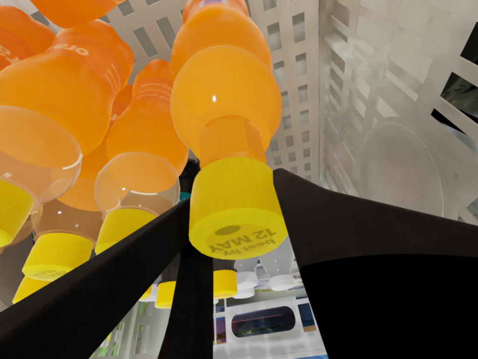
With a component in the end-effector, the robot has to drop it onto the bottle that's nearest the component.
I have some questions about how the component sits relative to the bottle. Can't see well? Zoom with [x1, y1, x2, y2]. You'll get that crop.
[180, 110, 330, 260]
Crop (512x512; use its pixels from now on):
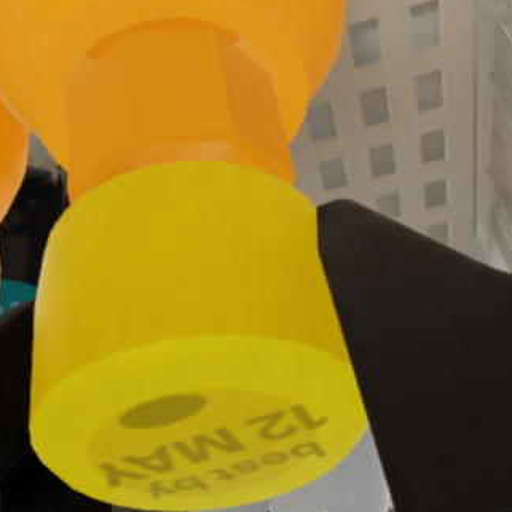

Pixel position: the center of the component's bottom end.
(188, 267)

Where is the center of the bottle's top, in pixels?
(182, 214)

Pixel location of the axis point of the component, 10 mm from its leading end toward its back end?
(196, 353)

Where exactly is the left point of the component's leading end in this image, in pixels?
(45, 281)

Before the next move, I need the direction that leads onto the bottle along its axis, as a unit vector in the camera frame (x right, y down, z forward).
[-0.10, -0.77, 0.63]

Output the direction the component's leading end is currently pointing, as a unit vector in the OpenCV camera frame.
[-0.08, -0.73, 0.67]

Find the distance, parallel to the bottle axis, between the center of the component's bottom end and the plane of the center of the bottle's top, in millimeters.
4.6 mm

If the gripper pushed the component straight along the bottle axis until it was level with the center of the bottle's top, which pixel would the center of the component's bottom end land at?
(184, 230)

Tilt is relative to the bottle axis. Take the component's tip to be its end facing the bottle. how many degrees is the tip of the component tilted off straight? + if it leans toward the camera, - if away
-3°

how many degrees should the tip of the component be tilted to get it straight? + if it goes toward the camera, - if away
+3°

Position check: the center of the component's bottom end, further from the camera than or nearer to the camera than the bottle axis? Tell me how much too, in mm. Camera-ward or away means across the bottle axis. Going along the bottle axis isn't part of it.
2.6 mm further

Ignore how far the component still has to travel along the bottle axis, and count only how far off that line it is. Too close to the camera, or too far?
Too far.
